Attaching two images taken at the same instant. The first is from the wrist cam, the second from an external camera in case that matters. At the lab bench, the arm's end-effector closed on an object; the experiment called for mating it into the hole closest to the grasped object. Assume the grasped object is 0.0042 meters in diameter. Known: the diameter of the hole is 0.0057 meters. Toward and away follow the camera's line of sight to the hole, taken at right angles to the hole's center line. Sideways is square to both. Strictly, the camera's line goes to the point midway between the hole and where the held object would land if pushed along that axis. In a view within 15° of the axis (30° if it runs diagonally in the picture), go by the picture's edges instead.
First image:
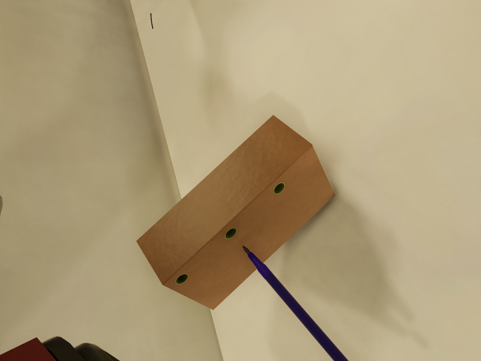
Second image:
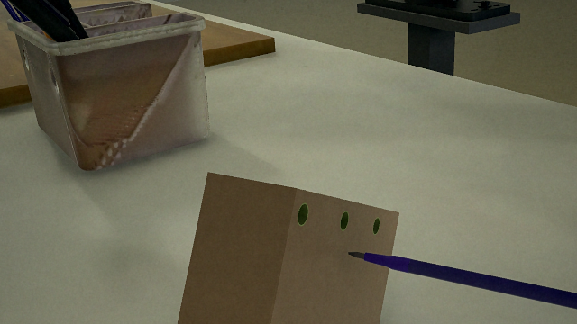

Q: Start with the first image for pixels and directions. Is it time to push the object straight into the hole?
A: Not yet. Shift the object 9.3 mm closer to the camera. Then slide it straight in.
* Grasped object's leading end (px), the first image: (243, 246)
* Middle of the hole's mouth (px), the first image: (230, 233)
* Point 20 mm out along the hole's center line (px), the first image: (257, 264)
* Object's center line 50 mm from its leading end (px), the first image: (317, 333)
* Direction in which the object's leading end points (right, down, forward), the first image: [-0.55, -0.55, 0.63]
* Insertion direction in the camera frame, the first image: [-0.55, -0.56, 0.62]
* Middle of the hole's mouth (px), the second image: (344, 221)
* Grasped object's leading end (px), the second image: (348, 253)
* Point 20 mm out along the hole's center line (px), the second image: (406, 233)
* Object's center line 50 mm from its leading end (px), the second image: (520, 289)
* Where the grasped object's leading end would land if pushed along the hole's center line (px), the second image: (338, 250)
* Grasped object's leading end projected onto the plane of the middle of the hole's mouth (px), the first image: (238, 241)
